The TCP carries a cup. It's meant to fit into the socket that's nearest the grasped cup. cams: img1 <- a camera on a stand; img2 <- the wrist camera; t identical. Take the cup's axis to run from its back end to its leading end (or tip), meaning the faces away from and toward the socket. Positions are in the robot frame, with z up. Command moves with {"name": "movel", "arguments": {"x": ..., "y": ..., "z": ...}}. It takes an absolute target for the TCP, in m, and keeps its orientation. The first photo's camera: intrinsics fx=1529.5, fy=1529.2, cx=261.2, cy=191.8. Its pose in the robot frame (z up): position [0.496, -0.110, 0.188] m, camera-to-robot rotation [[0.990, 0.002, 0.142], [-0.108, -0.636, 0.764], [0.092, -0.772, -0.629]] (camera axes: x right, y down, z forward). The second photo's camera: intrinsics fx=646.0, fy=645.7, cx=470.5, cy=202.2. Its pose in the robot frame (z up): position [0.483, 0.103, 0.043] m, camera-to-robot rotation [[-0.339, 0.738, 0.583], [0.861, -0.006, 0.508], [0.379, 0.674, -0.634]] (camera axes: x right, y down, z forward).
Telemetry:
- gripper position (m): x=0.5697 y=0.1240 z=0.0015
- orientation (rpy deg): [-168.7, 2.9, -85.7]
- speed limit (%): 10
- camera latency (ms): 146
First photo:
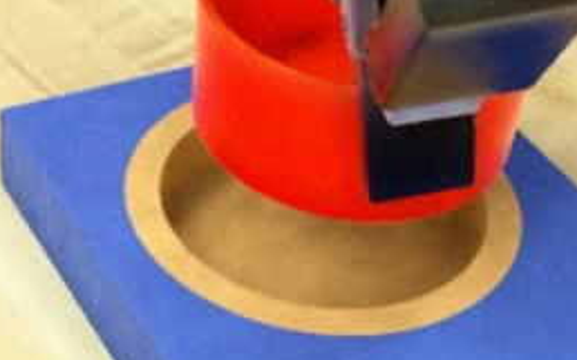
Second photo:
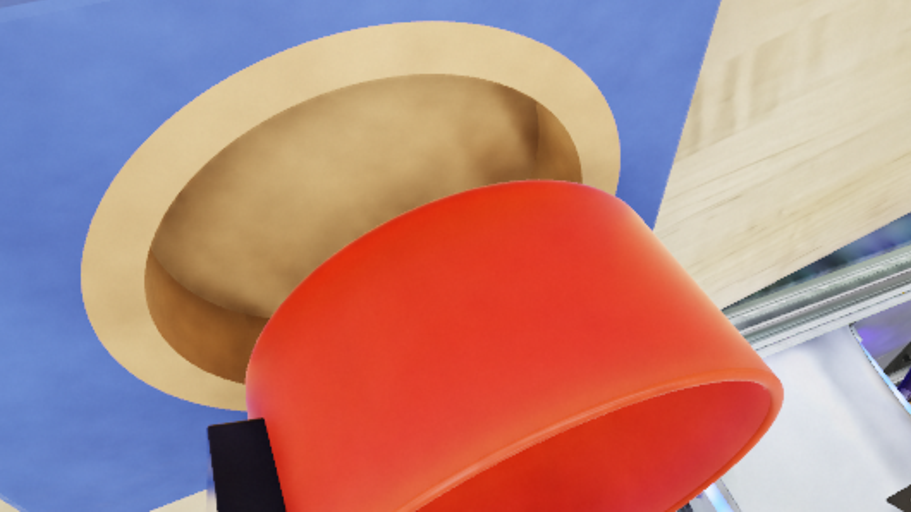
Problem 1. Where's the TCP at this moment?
x=0.5697 y=0.1240 z=0.0015
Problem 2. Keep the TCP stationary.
{"name": "movel", "arguments": {"x": 0.5697, "y": 0.1240, "z": 0.0015}}
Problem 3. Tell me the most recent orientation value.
[-168.7, 2.9, -85.7]
